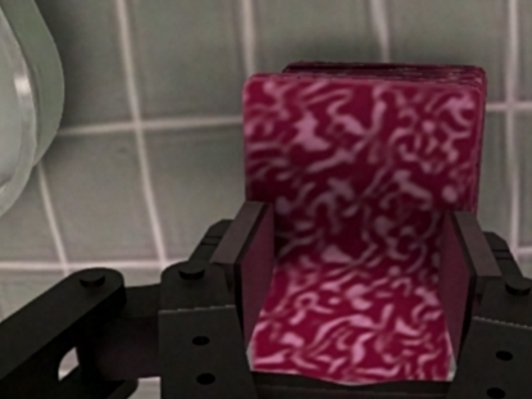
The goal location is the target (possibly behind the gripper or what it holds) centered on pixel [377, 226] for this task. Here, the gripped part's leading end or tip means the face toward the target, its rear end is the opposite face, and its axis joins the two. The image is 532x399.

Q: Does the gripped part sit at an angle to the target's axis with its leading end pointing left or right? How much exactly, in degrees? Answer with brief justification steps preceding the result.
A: Leading end at (357, 245)
10 mm back along its center line: (357, 263)
If it were straight, that would be at (357, 262)
The difference has a component of 0.5 px left
At about 4.08 px/mm, that's 0.5 / 4.08 = 0.1 mm
Its rear end leans asin(0.1 / 10) = 1° that way, so its leading end points right
Answer: right, 1°
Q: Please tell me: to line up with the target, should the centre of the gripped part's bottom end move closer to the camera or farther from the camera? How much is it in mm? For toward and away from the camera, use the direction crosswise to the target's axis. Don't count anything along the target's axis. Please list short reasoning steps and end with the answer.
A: Leading end at (357, 245), target at (377, 226)
Gap along the axis ≈ 19.1 mm
Pushed straight on, it lands at (358, 216)
Its miss has a component of 10.8 px closer to the camera
Scale that way ≈ 3.18 px/mm
Offset = 10.8 / 3.18 = 3.4 mm
Answer: farther, 3.4 mm
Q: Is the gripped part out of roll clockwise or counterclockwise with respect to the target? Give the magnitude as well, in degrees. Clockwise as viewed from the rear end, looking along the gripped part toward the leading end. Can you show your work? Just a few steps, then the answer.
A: Across its leading end, its midline runs from (249, 239) to (466, 249)
Matched to the target, that would run from (249, 241) to (466, 247)
So it's rolled about 1° clockwise
Answer: clockwise, 1°
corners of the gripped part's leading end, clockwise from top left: (245, 72), (485, 82), (446, 382), (254, 372)
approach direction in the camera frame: [0.05, -0.37, 0.93]
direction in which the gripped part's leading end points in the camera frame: [0.06, -0.39, 0.92]
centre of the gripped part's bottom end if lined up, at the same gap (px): (379, 256)
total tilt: 1°
